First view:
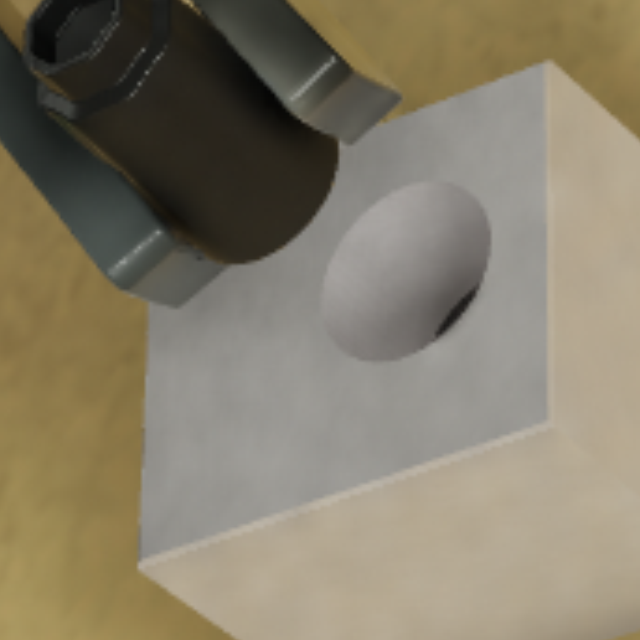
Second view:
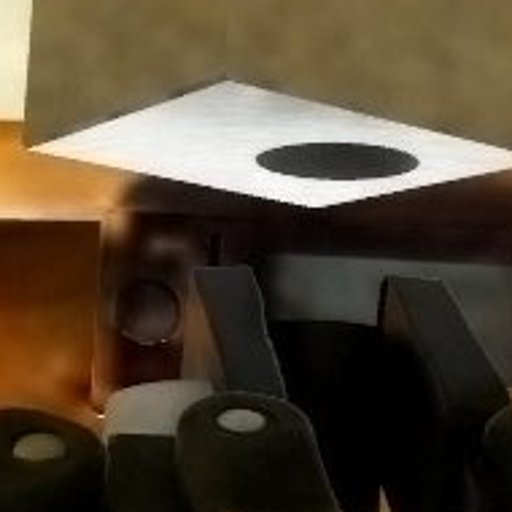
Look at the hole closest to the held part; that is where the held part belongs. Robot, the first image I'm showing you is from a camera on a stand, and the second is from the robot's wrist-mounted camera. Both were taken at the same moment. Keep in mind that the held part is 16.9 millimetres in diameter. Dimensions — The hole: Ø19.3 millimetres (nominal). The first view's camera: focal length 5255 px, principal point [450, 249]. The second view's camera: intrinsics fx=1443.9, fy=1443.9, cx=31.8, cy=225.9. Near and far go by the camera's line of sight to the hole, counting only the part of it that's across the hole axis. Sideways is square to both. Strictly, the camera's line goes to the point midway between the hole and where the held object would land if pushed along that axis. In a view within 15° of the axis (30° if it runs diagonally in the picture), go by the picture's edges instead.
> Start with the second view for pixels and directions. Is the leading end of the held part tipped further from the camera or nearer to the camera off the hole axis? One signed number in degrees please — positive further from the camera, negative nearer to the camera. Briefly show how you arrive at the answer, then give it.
If it were straight, the held part would be seen about 83° from end-on
It's seen about 80° from end-on
Its back end leans 83 - 80 = 3° nearer to the camera, so its leading end points further from the camera
Final answer: +3
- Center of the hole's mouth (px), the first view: [405, 271]
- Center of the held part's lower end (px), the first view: [265, 186]
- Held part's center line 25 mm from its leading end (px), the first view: [100, 43]
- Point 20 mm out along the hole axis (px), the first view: [283, 171]
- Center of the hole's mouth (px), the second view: [336, 162]
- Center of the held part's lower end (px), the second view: [312, 331]
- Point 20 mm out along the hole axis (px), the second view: [331, 327]
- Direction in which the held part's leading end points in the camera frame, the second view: [0.05, -0.97, 0.23]
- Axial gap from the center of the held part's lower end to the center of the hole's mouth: 20.5 mm
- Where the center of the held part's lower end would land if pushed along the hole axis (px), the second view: [317, 161]
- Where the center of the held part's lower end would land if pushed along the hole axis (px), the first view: [390, 288]
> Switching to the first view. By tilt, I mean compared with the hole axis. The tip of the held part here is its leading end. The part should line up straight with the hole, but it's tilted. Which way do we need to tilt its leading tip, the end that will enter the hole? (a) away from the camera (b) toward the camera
a
